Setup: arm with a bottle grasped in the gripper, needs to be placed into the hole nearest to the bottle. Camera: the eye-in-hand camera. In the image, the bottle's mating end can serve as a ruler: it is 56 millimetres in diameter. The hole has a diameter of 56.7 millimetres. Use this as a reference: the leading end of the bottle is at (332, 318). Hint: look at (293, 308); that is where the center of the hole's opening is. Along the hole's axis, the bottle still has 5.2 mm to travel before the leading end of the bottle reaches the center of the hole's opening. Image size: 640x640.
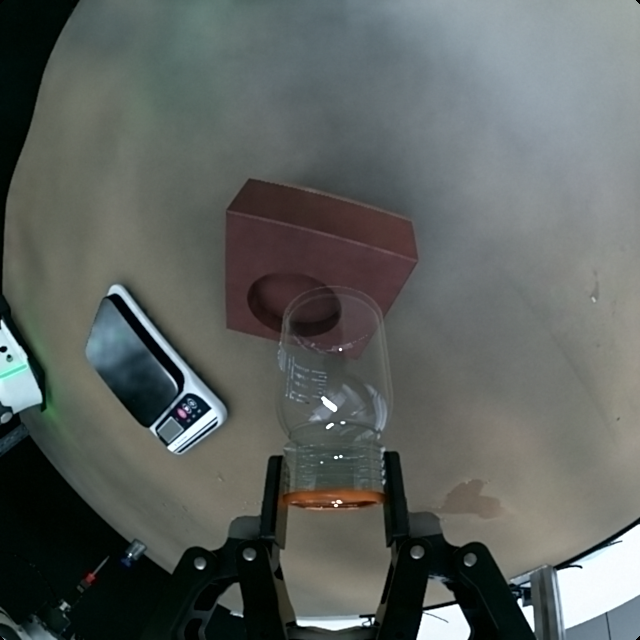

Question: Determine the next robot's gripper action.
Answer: Tilt the bottle's back end 6 degrees left, pivoting on its leading end. Shift the bottle 2.35 cm left and 0.34 cm farther from the camera. Then slide it straight in.
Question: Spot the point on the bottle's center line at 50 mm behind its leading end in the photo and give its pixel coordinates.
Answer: (333, 398)
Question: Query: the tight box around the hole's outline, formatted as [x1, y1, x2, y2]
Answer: [247, 272, 341, 336]
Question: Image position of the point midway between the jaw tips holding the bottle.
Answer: (334, 459)
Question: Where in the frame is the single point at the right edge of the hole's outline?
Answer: (340, 317)
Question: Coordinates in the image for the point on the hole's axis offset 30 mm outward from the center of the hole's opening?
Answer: (283, 350)
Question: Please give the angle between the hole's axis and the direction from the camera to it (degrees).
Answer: 50 degrees
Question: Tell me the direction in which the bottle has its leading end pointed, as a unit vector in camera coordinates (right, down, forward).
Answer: [0.01, -0.76, 0.65]
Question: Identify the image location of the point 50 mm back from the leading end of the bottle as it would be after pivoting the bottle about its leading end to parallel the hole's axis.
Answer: (321, 398)
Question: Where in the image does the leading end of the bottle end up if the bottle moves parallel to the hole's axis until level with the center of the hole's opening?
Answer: (333, 311)
